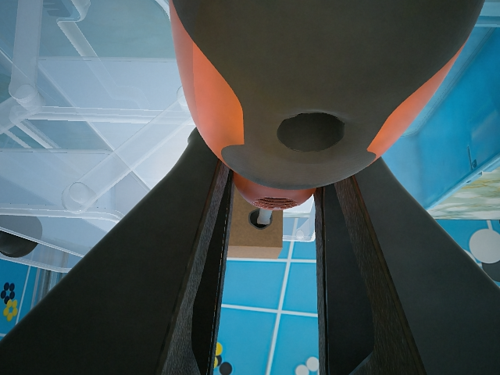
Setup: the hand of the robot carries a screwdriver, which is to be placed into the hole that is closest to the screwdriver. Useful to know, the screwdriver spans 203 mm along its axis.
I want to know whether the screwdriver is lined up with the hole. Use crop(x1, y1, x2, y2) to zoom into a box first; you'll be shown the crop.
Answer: crop(220, 160, 320, 260)
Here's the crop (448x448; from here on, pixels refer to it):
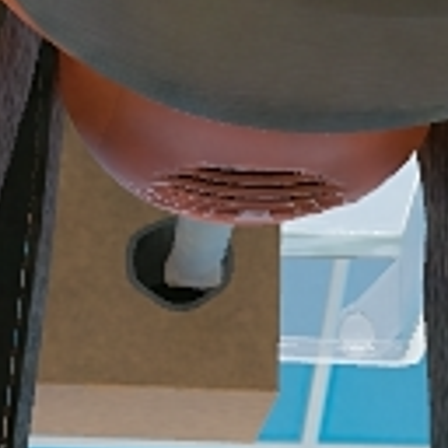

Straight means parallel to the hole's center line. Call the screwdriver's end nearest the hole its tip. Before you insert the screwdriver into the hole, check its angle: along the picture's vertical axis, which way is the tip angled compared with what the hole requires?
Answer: Up

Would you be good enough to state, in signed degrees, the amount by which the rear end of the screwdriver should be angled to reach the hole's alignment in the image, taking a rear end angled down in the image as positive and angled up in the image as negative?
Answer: -4°

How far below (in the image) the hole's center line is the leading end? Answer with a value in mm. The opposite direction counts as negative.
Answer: 2.8
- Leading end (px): (190, 283)
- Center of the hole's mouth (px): (179, 260)
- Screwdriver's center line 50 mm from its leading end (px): (206, 207)
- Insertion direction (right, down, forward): [0.00, 0.28, 0.96]
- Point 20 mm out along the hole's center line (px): (184, 219)
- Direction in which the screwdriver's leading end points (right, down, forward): [0.00, 0.21, 0.98]

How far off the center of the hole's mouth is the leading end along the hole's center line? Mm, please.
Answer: Hard to tell when looking along the axis: about 0 to 18 mm. A side view would settle it.
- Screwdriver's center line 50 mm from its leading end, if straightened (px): (208, 170)
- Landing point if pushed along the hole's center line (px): (190, 285)
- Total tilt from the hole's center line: 4°
